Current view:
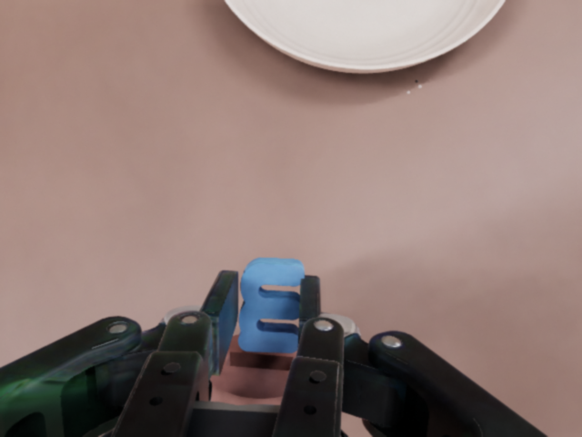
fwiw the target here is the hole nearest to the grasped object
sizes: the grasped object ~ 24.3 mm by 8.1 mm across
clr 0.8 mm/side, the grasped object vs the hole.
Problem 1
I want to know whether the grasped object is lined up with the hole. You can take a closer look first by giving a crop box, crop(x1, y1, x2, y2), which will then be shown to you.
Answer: crop(180, 240, 330, 390)
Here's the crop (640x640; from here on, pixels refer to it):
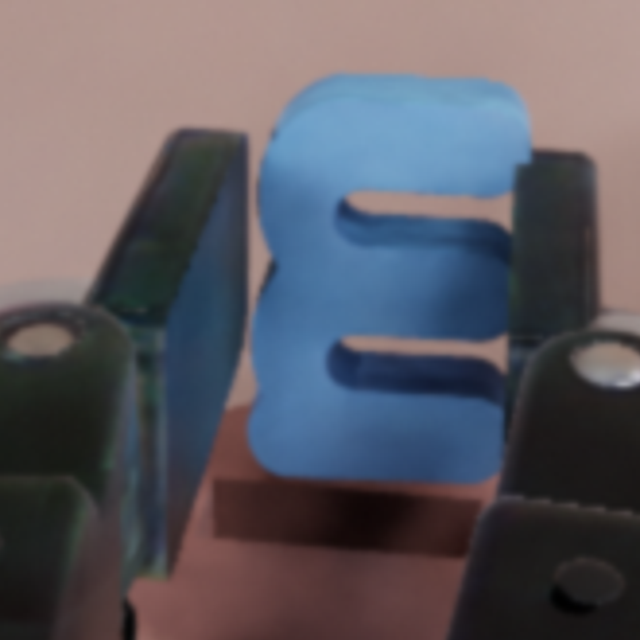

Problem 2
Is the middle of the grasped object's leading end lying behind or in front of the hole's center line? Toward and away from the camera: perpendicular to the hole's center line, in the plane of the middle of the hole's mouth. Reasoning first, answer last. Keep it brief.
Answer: Leading end at [377, 461], hole at [342, 517]
Gap along the axis ≈ 5.0 mm
Pushed straight in, it lands at [374, 510]
Its miss has a component of 9.0 px away from the viewer
Scale that way ≈ 6.09 px/mm
Offset = 9.0 / 6.09 = 1.5 mm
Answer: Behind

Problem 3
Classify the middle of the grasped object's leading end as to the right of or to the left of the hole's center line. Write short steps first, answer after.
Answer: Leading end at [377, 461], hole at [342, 517]
Gap along the axis ≈ 5.0 mm
Pushed straight in, it lands at [374, 510]
Its miss has a component of 31.8 px to the right
Scale that way ≈ 10.67 px/mm
Offset = 31.8 / 10.67 = 3.0 mm
Answer: Right

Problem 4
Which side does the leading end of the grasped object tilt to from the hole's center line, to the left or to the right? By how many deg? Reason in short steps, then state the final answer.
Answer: Leading end at [377, 461]
30 mm back along its center line: [397, 156]
If it were straight, that would be at [394, 159]
The difference has a component of 2.7 px to the right
At about 11.13 px/mm, that's 2.7 / 11.13 = 0.2 mm
Its tail end leans asin(0.2 / 30) = 0° that way
Answer: 0 degrees

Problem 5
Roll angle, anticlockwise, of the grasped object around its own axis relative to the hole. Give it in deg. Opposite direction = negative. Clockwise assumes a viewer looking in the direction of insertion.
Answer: 2

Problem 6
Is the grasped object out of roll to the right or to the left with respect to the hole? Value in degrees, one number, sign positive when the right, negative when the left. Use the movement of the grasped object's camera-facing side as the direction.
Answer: 2

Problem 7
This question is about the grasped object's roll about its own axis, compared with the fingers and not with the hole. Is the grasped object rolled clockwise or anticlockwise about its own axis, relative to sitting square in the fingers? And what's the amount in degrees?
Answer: Anticlockwise, 1 degree

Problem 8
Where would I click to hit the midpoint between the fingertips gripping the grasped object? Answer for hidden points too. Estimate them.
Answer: [391, 251]

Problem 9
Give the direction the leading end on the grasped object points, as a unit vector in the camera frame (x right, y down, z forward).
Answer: [-0.07, 0.98, 0.21]

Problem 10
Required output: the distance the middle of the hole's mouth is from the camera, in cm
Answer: 17.4 cm

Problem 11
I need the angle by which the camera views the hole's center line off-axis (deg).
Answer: 57 degrees

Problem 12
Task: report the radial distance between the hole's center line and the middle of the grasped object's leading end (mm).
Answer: 3.3 mm
